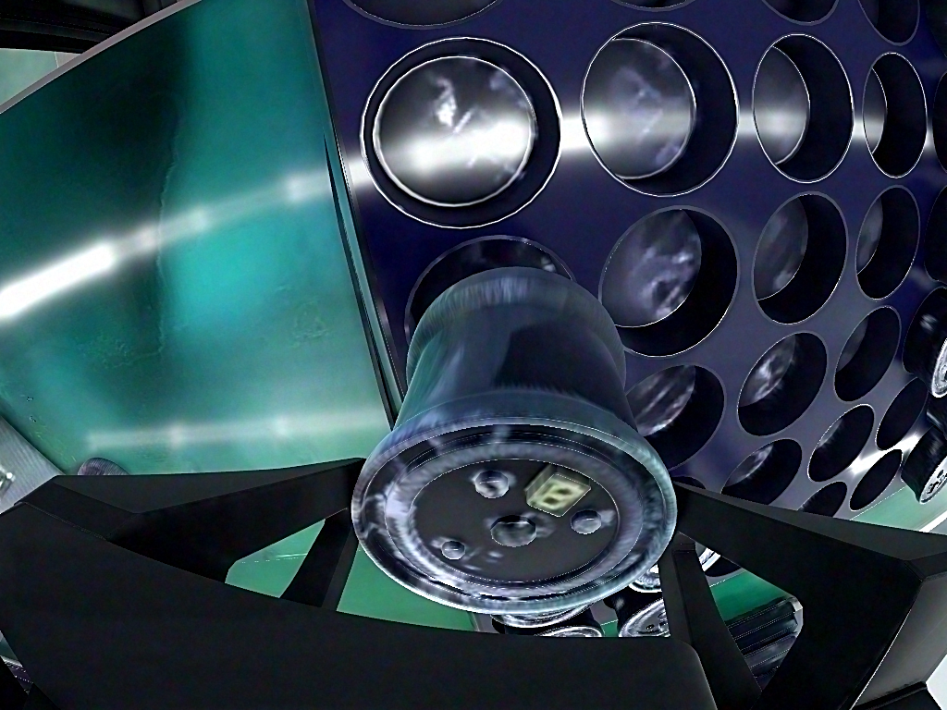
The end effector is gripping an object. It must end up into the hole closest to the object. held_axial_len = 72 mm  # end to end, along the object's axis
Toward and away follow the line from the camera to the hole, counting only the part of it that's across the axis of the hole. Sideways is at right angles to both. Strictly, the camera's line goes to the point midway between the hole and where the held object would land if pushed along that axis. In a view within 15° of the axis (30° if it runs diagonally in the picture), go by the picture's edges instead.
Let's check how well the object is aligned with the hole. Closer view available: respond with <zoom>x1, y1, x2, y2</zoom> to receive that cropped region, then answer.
<zoom>240, 120, 820, 700</zoom>
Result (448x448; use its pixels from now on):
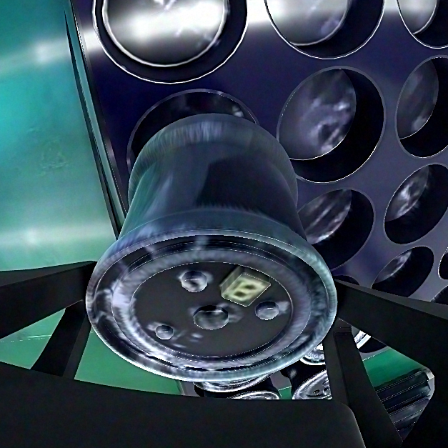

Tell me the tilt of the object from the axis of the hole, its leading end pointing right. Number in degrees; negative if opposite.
+12

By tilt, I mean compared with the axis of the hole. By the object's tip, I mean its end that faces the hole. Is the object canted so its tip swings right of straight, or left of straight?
Right

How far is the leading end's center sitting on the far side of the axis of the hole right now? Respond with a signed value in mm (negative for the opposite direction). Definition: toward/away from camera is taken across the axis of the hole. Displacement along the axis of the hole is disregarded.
-3.5

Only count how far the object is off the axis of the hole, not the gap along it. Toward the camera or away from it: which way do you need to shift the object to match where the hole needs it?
Away

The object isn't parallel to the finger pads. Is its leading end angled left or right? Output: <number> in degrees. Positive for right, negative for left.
-1

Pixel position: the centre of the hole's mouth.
(197, 155)

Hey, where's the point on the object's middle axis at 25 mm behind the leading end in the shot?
(212, 224)

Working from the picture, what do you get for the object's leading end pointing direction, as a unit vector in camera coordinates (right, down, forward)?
[0.08, -0.52, 0.85]

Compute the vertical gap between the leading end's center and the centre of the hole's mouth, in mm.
44.9

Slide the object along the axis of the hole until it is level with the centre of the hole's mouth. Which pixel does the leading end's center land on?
(196, 149)
